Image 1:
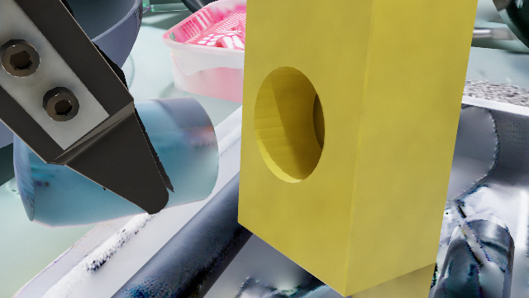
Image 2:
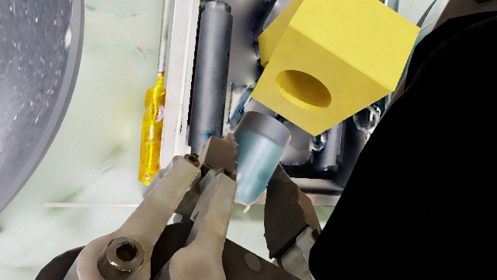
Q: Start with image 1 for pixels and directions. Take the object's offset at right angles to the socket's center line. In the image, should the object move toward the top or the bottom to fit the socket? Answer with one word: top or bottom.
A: top

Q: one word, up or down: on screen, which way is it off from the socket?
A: down

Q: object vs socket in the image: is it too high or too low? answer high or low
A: low

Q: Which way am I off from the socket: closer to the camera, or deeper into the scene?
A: Deeper into the scene.
